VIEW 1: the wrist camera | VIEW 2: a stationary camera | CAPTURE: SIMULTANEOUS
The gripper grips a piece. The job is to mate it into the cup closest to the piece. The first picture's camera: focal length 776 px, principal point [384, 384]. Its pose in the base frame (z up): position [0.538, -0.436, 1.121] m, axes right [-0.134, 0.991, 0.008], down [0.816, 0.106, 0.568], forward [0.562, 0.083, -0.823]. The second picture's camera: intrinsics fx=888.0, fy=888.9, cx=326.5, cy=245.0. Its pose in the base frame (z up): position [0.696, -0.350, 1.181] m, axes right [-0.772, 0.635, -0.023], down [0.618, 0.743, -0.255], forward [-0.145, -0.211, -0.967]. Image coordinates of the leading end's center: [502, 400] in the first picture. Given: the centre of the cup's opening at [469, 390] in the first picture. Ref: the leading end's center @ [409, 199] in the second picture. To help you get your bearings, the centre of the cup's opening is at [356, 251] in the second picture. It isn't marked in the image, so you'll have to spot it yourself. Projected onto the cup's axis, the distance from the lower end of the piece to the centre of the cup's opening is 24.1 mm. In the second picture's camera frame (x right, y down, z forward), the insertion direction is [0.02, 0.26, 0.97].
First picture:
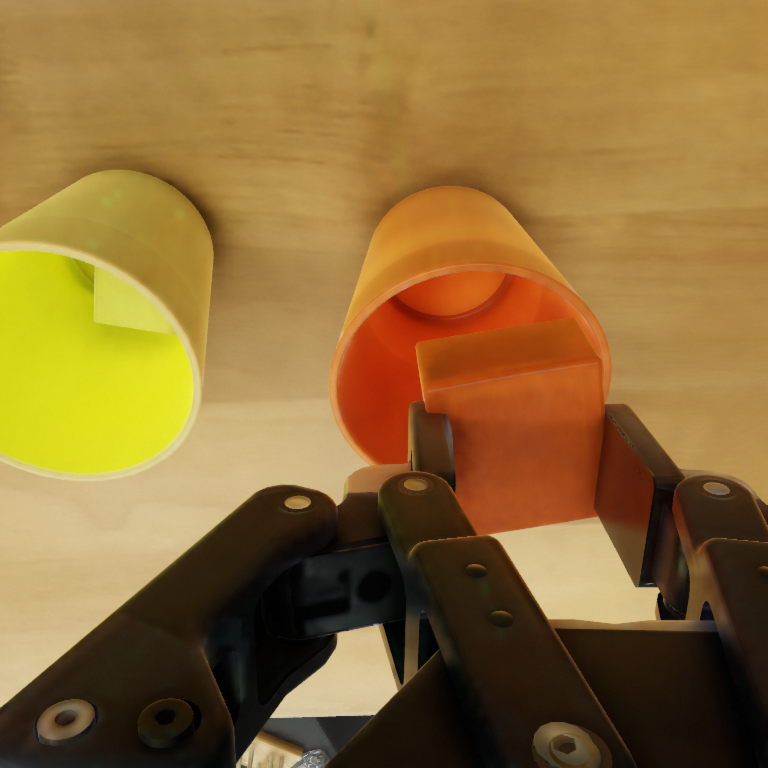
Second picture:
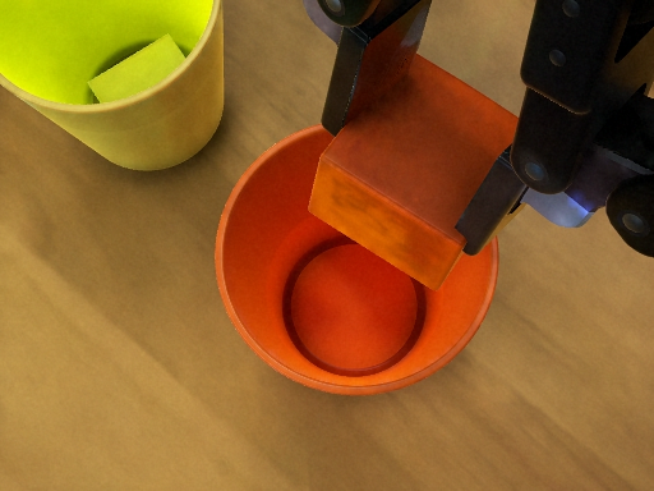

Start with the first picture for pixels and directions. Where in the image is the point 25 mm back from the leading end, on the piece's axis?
[519, 447]
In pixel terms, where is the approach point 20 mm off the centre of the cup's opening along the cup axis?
[477, 435]
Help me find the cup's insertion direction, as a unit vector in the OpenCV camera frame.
[-0.01, -0.57, 0.82]
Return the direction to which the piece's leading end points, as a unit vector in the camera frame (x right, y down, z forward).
[0.00, -0.38, 0.93]
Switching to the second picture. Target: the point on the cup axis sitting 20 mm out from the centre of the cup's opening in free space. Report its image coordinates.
[357, 231]
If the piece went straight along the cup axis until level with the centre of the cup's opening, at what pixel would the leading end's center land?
[403, 225]
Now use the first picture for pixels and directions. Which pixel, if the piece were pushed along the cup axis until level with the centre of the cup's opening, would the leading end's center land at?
[490, 346]
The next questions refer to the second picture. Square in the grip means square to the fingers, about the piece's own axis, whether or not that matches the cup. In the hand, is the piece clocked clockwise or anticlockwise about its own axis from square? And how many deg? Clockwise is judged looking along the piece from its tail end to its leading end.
Anticlockwise, 10°
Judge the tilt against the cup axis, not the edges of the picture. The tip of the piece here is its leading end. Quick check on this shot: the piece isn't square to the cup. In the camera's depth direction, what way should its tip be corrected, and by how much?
Away from the camera, 11°
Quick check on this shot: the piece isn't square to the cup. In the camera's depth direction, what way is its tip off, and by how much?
Toward the camera, 11°
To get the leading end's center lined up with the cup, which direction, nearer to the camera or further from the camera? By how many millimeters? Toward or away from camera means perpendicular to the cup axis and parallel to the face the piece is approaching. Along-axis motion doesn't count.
Nearer, 9.0 mm
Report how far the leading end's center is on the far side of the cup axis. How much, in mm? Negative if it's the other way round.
+9.0
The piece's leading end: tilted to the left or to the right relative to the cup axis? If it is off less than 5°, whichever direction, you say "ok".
Left
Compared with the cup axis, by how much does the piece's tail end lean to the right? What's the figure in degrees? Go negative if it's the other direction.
+7
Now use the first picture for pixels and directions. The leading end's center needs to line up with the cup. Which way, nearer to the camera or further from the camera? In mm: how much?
Further, 12.6 mm
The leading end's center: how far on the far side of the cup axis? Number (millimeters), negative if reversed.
-12.6
